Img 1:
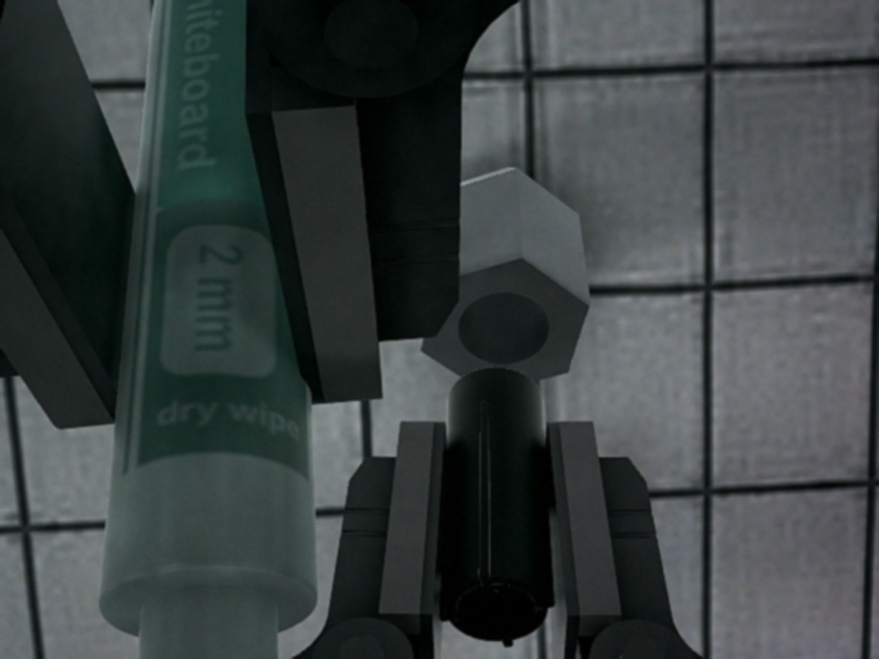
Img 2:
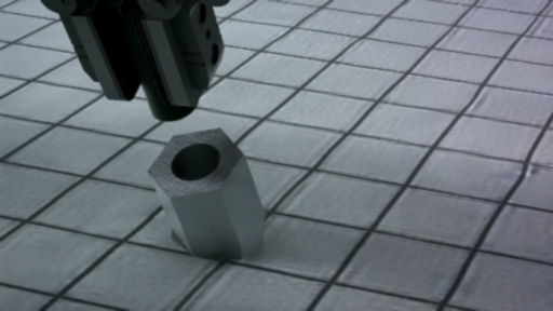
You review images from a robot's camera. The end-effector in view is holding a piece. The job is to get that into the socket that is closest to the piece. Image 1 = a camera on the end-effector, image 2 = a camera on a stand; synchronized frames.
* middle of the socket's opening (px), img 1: (503, 329)
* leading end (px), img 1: (495, 403)
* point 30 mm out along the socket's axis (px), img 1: (506, 446)
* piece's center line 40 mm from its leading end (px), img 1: (496, 601)
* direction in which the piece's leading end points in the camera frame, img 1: [0.04, -0.60, 0.80]
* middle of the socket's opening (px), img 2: (195, 162)
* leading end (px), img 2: (174, 104)
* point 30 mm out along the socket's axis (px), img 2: (170, 97)
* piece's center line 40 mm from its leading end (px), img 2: (139, 8)
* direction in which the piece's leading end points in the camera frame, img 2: [0.21, 0.69, 0.69]
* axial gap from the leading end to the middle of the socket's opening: 23 mm
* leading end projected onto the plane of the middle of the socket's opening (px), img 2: (193, 154)
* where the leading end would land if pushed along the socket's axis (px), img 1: (493, 315)

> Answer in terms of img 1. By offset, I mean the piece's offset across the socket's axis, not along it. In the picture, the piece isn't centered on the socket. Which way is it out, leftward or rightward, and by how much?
Leftward, 2 mm

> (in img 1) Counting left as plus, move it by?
-2 mm

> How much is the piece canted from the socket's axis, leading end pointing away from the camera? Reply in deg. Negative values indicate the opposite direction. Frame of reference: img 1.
2

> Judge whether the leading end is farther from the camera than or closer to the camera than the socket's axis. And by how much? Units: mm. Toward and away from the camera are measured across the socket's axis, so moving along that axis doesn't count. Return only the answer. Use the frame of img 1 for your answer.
closer, 3 mm
